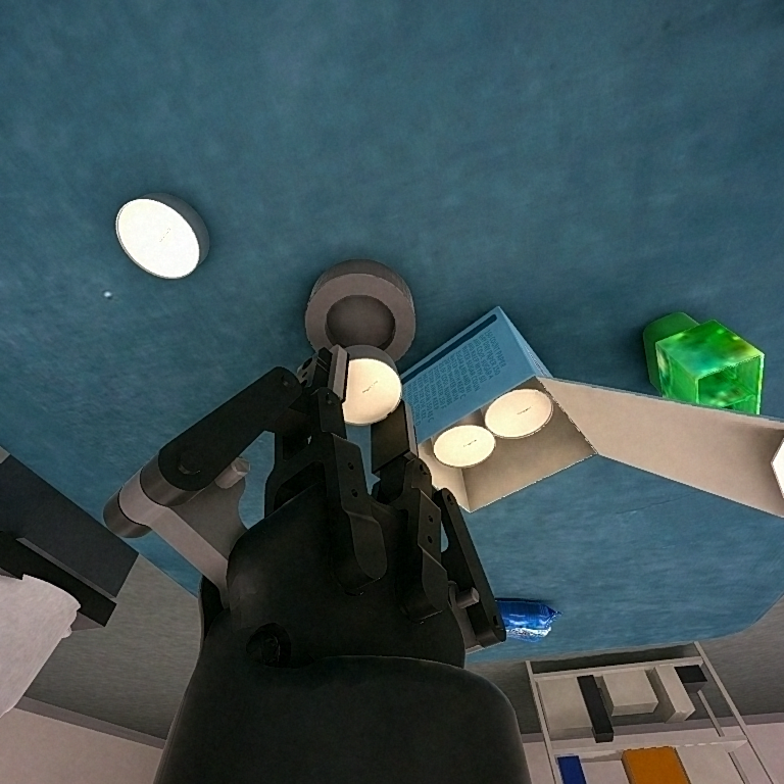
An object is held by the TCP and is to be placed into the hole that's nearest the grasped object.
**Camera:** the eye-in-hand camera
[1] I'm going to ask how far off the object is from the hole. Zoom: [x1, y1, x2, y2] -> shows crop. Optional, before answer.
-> [250, 270, 440, 460]
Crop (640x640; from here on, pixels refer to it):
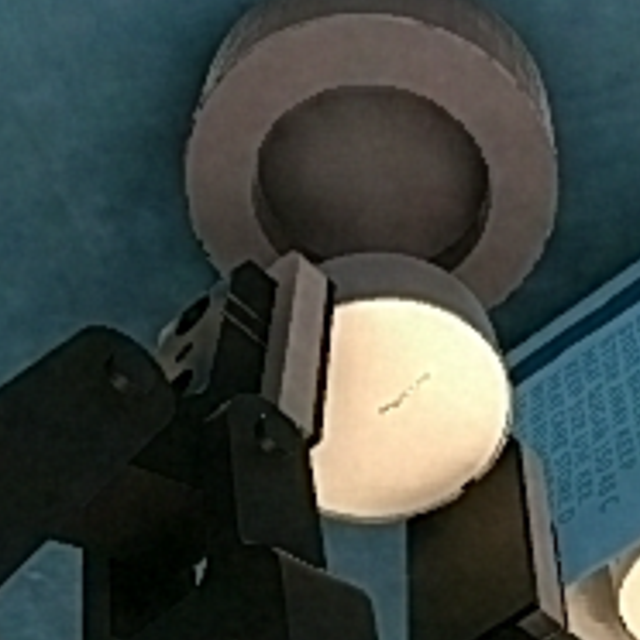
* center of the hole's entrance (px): (371, 196)
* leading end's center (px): (372, 364)
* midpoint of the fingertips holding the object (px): (373, 417)
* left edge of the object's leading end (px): (245, 361)
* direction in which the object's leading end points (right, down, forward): [-0.16, -0.52, 0.84]
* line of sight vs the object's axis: 30 degrees
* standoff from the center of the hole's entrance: 32 mm

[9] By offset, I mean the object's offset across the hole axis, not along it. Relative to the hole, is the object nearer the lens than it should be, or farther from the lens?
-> Farther

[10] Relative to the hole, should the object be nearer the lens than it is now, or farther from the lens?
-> Nearer

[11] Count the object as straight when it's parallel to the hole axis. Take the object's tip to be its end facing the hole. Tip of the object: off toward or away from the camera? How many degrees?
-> Away, 8°

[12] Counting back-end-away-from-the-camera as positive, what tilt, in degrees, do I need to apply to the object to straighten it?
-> 8 degrees

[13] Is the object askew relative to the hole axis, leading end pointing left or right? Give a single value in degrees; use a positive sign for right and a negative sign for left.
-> -7
